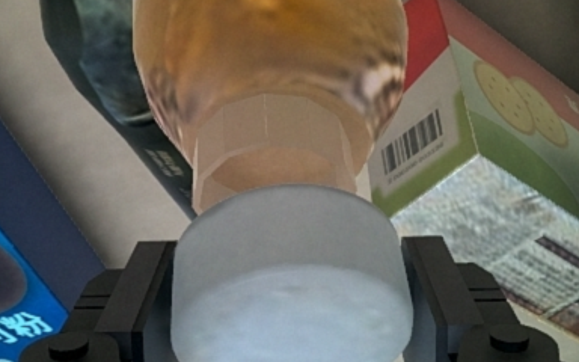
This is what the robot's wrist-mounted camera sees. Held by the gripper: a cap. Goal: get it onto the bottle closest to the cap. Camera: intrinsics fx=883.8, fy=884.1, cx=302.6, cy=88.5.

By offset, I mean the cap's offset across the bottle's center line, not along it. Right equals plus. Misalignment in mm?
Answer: 1.7 mm
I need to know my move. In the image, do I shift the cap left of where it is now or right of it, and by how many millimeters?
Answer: Left of it, 1.7 mm
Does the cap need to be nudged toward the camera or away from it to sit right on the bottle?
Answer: Away from it
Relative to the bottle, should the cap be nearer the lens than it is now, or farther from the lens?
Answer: Farther
